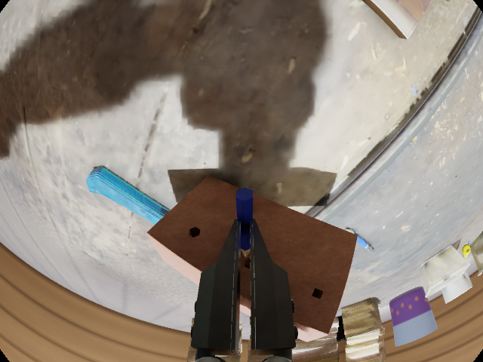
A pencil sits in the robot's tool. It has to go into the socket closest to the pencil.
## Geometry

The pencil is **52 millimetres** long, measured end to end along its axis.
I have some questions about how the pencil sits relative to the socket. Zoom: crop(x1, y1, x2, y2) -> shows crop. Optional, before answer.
crop(180, 210, 280, 310)
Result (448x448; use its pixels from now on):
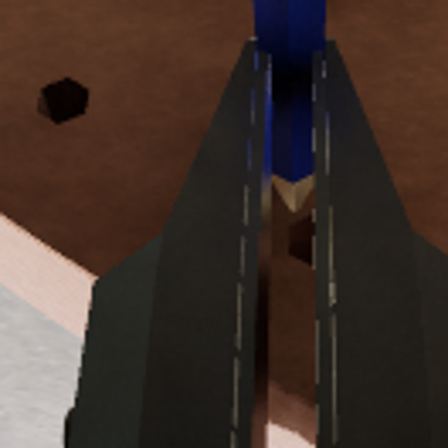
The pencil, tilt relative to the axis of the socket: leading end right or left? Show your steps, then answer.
Leading end at [294, 208]
30 mm back along its center line: [291, 76]
If it were straight, that would be at [298, 79]
The difference has a component of 7.4 px left
At about 9.3 px/mm, that's 7.4 / 9.3 = 0.8 mm
Its tail end leans asin(0.8 / 30) = 2° that way, so its leading end points right
Answer: right
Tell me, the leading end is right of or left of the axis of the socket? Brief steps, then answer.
Leading end at [294, 208], socket at [317, 239]
Gap along the axis ≈ 5.8 mm
Pushed straight in, it lands at [294, 227]
Its miss has a component of 24.1 px left
Scale that way ≈ 7.26 px/mm
Offset = 24.1 / 7.26 = 3.3 mm
Answer: left
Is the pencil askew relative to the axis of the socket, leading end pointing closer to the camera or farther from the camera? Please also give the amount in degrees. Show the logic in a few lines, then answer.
If it were straight, the pencil would be seen about 28° from end-on
It's seen about 29° from end-on
Its tail end leans 29 - 28 = 1° farther from the camera, so its leading end points closer to the camera
Answer: 1 degree closer
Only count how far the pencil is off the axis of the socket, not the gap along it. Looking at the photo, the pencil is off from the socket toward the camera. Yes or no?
No
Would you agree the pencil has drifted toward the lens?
No
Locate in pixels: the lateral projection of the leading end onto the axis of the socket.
[319, 220]
